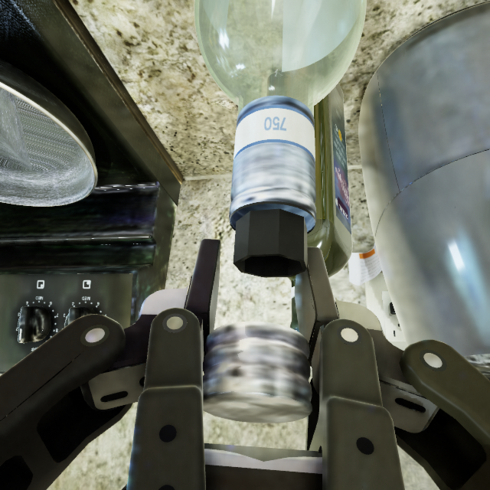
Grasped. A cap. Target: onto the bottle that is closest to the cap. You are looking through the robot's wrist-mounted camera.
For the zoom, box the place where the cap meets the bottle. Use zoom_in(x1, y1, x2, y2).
zoom_in(110, 180, 390, 460)
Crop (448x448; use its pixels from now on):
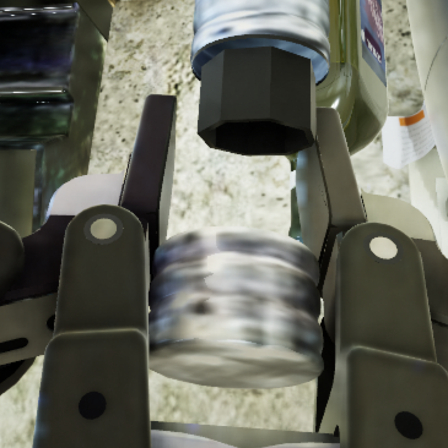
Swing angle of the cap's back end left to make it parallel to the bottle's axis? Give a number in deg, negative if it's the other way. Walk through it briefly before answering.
Leading end at [235, 261]
10 mm back along its center line: [233, 317]
If it were straight, that would be at [233, 320]
The difference has a component of 0.2 px right
At about 5.84 px/mm, that's 0.2 / 5.84 = 0.0 mm
Its back end leans asin(0.0 / 10) = 0° that way
Final answer: 0
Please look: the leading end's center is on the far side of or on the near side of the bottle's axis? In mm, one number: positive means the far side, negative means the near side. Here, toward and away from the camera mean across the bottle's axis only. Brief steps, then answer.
Leading end at [235, 261], bottle at [257, 139]
Gap along the axis ≈ 24.5 mm
Pushed straight on, it lands at [241, 133]
Its miss has a component of 5.1 px to the near side
Scale that way ≈ 1.65 px/mm
Offset = 5.1 / 1.65 = 3.1 mm
Final answer: -3.1
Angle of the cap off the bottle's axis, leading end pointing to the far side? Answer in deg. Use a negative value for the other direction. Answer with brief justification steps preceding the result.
If it were straight, the cap would be seen about 83° from end-on
It's seen about 67° from end-on
Its back end leans 83 - 67 = 16° to the near side, so its leading end points to the far side
Final answer: 16
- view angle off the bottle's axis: 71 deg
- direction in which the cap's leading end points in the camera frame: [0.06, -0.79, 0.62]
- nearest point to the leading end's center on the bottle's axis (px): [253, 264]
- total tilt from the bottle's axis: 16 deg
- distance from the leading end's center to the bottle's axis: 4.5 mm
